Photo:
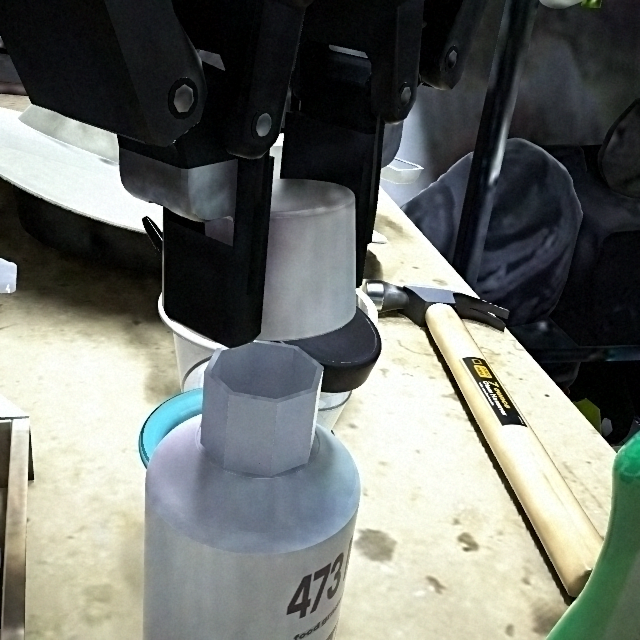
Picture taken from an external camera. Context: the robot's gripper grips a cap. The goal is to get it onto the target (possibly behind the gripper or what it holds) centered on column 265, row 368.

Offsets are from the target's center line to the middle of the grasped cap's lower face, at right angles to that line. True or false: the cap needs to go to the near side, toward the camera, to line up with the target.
False
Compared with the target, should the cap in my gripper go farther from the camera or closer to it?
It should go farther from the camera.
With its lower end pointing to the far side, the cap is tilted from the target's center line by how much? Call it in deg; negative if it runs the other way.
-6
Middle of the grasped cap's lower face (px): (280, 312)
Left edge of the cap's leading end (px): (204, 314)
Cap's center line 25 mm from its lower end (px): (275, 196)
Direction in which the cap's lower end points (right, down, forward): [0.02, 0.93, 0.36]
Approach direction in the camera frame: [-0.11, 0.88, 0.46]
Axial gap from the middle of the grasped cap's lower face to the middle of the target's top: 15 mm
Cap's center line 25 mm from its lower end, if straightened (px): (291, 200)
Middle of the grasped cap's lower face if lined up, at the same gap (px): (271, 309)
